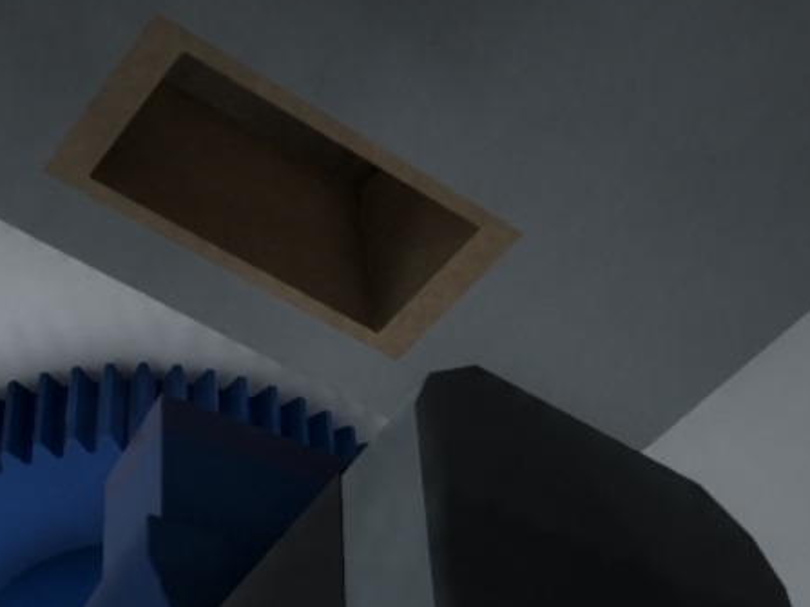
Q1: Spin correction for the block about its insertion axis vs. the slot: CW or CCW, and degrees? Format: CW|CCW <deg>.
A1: CW 7.6

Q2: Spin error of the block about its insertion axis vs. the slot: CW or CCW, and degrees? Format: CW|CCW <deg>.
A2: CCW 7.6

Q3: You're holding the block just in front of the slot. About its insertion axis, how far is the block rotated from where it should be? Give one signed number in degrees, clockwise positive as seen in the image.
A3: -7.6°
